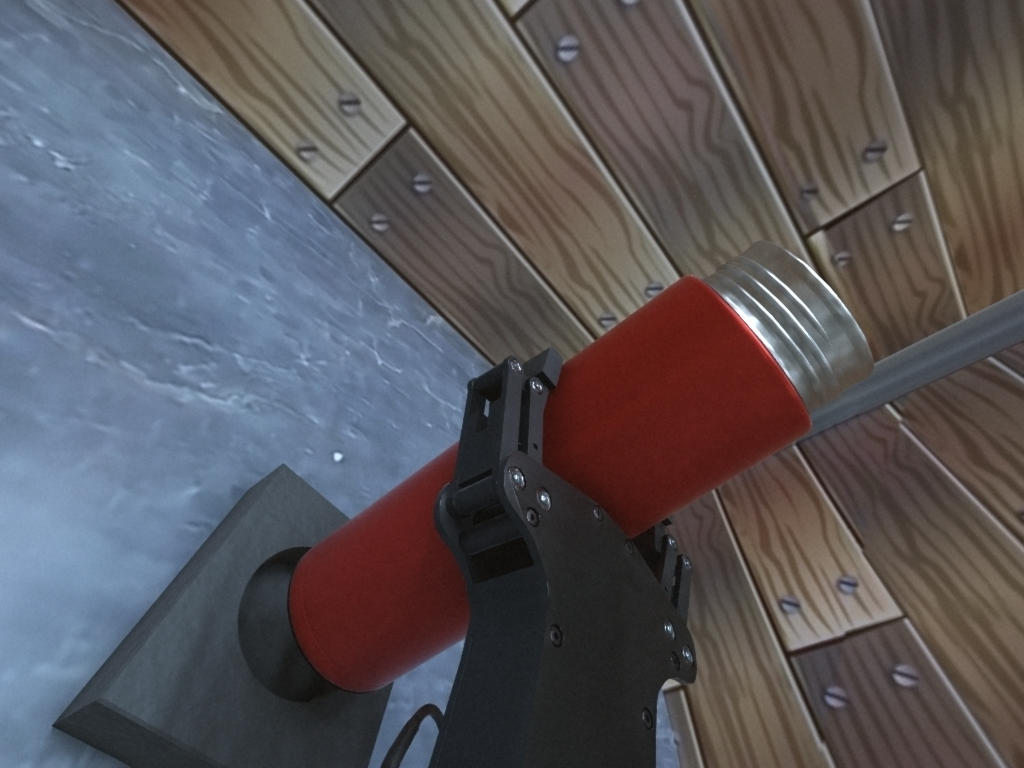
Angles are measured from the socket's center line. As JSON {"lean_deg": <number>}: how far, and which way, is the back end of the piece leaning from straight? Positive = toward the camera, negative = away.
{"lean_deg": -7}
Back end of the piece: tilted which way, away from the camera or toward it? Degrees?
Away from the camera, 7°
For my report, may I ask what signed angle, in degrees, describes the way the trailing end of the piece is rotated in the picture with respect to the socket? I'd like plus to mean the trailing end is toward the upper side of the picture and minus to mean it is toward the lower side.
+5°
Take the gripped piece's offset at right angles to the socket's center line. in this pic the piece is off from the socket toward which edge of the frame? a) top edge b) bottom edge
b
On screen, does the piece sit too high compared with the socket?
No
